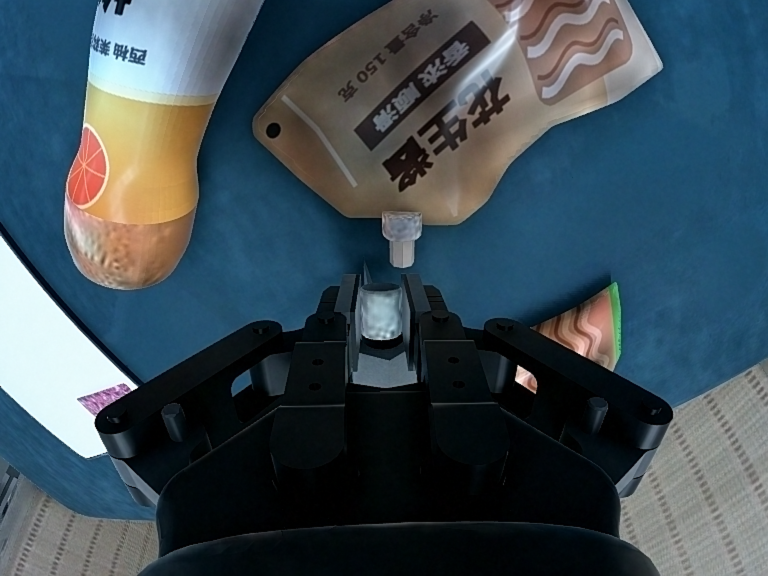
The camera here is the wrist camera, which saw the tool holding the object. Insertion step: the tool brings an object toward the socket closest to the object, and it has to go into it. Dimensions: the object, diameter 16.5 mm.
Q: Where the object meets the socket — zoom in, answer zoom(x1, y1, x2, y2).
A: zoom(320, 230, 470, 380)
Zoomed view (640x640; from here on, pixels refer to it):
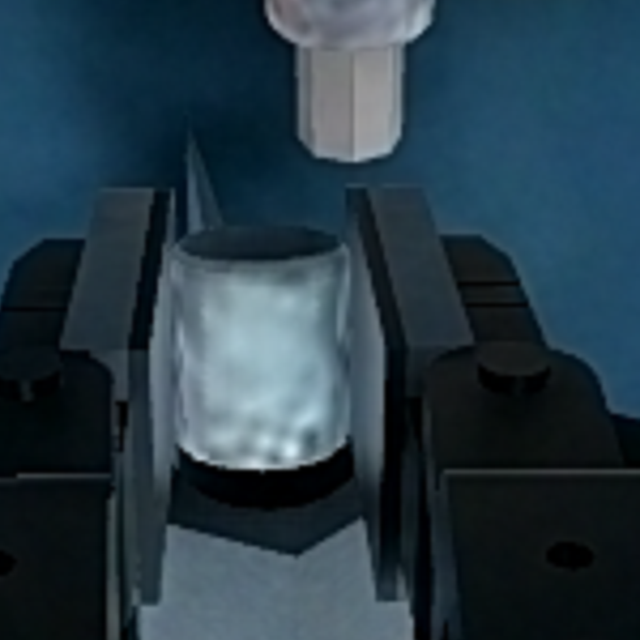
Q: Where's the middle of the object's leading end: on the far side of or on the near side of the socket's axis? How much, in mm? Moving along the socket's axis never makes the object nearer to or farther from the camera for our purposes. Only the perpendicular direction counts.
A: 5.9 mm to the near side
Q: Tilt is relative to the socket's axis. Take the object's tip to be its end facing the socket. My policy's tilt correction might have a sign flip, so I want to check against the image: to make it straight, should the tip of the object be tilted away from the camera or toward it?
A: The tip should be tilted away from the camera.
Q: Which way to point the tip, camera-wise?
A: Away from the camera.
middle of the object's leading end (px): (261, 443)
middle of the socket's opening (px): (267, 443)
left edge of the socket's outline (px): (170, 445)
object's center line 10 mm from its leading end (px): (260, 340)
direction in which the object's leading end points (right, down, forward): [0.01, 0.97, 0.24]
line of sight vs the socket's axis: 48.9°
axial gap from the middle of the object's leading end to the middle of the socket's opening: 5.1 mm
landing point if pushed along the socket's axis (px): (262, 484)
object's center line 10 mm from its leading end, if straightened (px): (259, 359)
